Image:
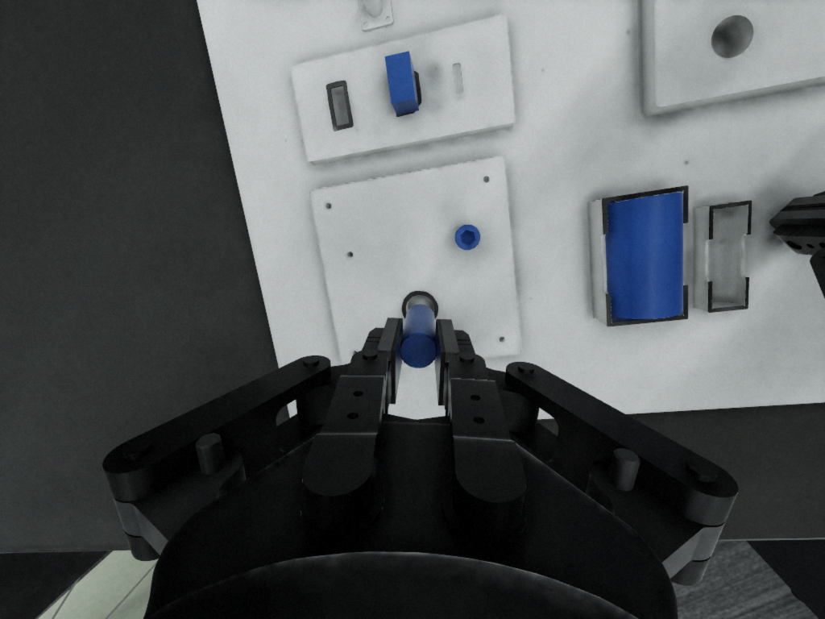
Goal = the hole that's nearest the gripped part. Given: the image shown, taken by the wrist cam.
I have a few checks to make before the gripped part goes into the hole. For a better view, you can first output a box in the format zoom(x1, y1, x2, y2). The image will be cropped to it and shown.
zoom(390, 260, 490, 360)
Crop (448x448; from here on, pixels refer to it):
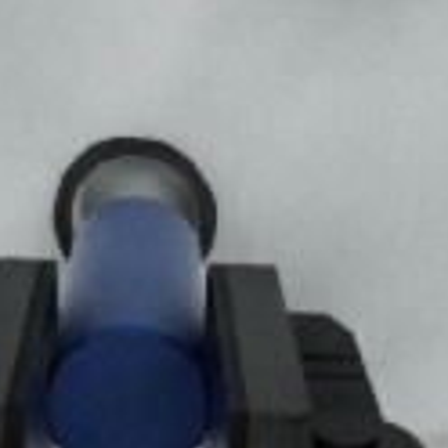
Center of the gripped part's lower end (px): (135, 258)
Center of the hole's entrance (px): (135, 218)
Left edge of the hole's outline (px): (70, 217)
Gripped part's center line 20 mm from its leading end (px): (132, 307)
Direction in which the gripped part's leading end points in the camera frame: [0.04, -0.25, 0.97]
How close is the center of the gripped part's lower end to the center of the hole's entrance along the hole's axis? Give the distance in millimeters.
Unclear from nearly end-on: about 0 to 17 mm. A look from the side would settle it.
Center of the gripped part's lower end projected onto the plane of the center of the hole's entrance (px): (146, 237)
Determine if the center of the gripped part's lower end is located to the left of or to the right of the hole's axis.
Right
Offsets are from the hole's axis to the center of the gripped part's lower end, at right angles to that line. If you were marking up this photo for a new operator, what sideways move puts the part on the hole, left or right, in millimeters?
Left, 1.6 mm
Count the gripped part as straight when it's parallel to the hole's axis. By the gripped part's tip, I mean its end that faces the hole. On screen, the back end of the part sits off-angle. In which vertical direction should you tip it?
Up
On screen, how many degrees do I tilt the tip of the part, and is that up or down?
3°, down
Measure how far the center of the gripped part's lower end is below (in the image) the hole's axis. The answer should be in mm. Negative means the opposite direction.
2.4
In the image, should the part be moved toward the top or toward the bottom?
Top
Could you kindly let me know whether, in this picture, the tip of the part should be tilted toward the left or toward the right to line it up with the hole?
The tip should be tilted toward the right.
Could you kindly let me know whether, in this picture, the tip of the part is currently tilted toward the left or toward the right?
The tip is tilted toward the left.
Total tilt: 6°
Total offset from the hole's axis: 2.9 mm
